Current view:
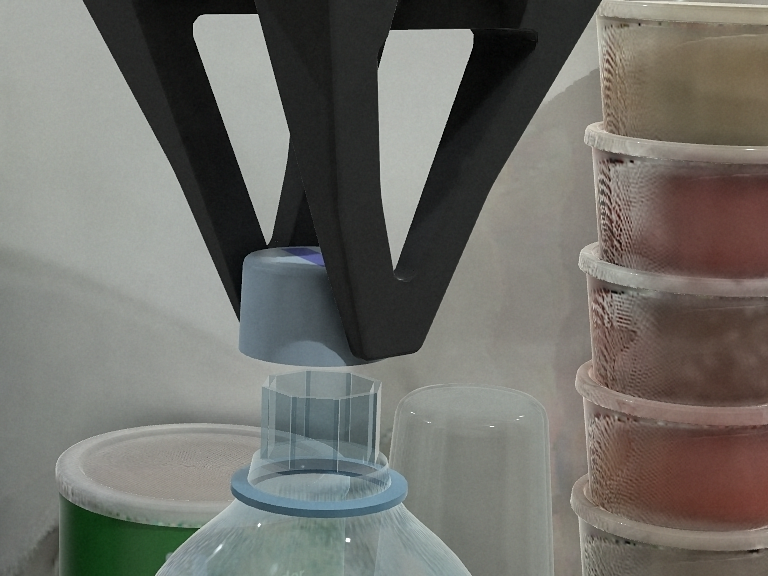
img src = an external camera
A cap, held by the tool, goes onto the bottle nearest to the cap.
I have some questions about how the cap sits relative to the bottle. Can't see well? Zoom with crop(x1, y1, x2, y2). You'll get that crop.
crop(250, 190, 500, 440)
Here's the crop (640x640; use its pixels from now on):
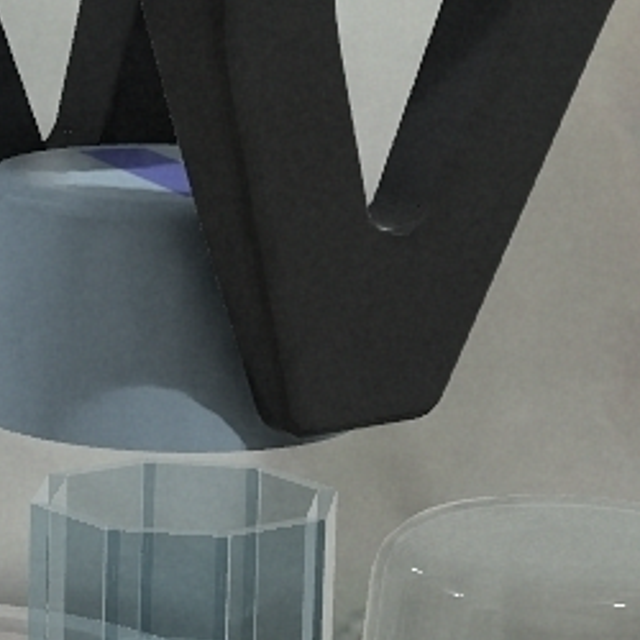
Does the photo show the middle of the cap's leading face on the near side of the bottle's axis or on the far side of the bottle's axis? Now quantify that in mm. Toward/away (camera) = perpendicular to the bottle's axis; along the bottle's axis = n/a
far side, 4 mm
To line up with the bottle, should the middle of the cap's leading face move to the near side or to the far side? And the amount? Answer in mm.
near side, 4 mm
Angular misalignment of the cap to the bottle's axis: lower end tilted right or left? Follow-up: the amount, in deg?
0 degrees
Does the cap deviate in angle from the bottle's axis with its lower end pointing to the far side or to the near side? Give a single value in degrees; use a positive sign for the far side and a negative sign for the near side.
-1
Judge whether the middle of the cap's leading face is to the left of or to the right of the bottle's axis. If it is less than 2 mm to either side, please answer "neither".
neither
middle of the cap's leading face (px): [167, 408]
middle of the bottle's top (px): [185, 495]
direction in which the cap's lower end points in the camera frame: [-0.04, 0.98, 0.18]
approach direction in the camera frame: [-0.03, 0.98, 0.20]
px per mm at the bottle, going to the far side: 3.5
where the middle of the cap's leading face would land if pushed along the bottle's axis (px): [165, 481]
